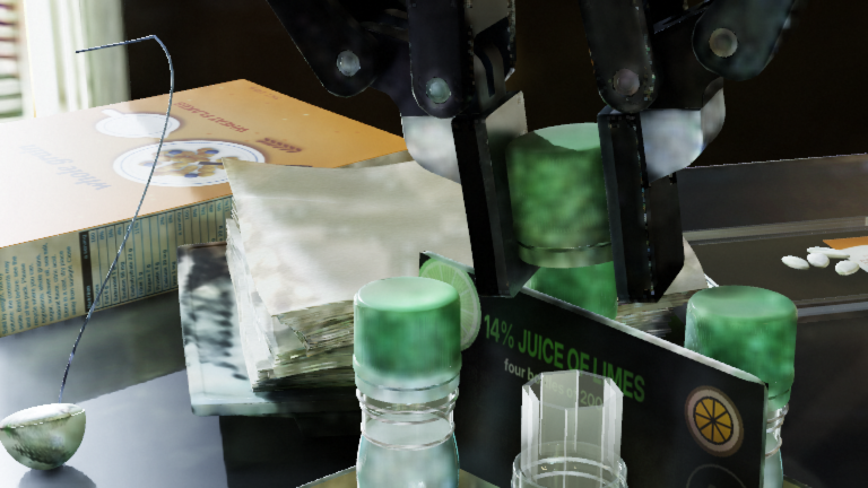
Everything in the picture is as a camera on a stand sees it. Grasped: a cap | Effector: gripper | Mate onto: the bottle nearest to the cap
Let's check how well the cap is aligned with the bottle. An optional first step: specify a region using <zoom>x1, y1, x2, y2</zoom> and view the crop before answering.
<zoom>280, 20, 730, 470</zoom>
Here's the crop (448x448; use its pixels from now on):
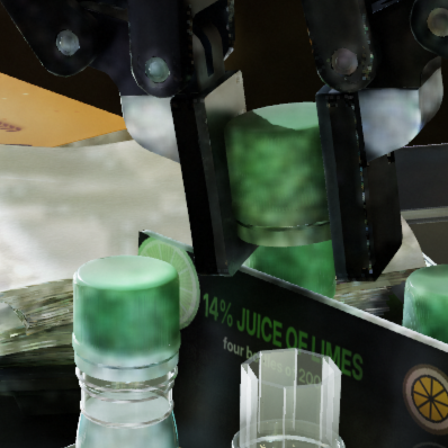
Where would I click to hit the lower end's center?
x=298, y=226
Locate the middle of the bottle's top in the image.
x=290, y=368
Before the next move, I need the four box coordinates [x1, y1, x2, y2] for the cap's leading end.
[237, 207, 360, 247]
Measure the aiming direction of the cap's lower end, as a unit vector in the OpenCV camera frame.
[0.14, 0.95, 0.29]
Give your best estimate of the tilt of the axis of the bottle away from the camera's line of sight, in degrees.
65.2
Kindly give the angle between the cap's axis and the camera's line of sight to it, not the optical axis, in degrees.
72.1
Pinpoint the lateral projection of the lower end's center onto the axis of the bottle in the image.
x=295, y=226
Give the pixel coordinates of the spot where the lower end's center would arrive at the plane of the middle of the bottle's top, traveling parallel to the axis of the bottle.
x=293, y=368
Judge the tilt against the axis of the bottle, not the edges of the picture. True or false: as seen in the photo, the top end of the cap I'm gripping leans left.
True
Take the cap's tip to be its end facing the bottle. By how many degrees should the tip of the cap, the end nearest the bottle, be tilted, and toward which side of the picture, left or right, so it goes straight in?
8.0° to the left
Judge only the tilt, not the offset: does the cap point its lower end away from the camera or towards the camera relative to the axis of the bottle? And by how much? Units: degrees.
1.4° towards
